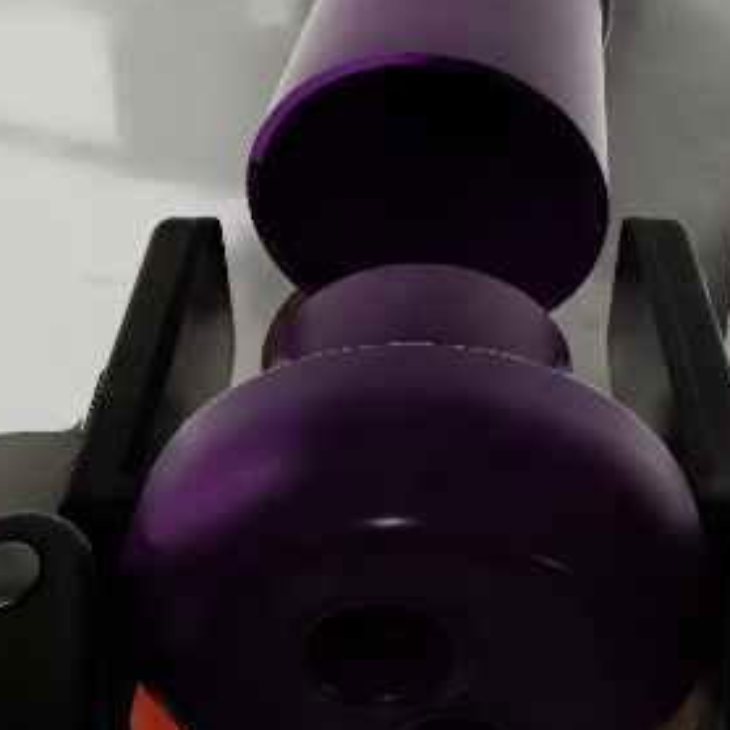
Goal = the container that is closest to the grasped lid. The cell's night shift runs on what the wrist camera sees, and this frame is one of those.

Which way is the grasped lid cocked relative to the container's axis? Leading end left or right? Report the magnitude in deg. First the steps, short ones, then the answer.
Leading end at (422, 378)
30 mm back along its center line: (413, 696)
If it were straight, that would be at (372, 695)
The difference has a component of 40.8 px right
At about 13.81 px/mm, that's 40.8 / 13.81 = 3.0 mm
Its back end leans asin(3.0 / 30) = 6° that way, so its leading end points left
Final answer: left, 6°
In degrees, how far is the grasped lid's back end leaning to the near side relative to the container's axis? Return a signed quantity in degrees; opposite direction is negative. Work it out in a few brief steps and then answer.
If it were straight, the grasped lid would be seen about 48° from end-on
It's seen about 47° from end-on
Its back end leans 48 - 47 = 1° to the near side, so its leading end points to the far side
Final answer: +1
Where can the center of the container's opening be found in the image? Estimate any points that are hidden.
(424, 209)
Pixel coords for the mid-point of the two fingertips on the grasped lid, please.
(422, 268)
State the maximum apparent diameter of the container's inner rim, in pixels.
337 px
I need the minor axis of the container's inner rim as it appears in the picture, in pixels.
264 px
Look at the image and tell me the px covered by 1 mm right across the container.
8.6
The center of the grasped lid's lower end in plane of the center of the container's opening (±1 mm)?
no
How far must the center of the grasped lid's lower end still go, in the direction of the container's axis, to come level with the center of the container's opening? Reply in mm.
25.0 mm
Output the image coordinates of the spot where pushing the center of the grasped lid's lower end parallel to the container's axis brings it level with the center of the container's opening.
(448, 214)
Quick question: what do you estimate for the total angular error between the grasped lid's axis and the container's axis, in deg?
6°
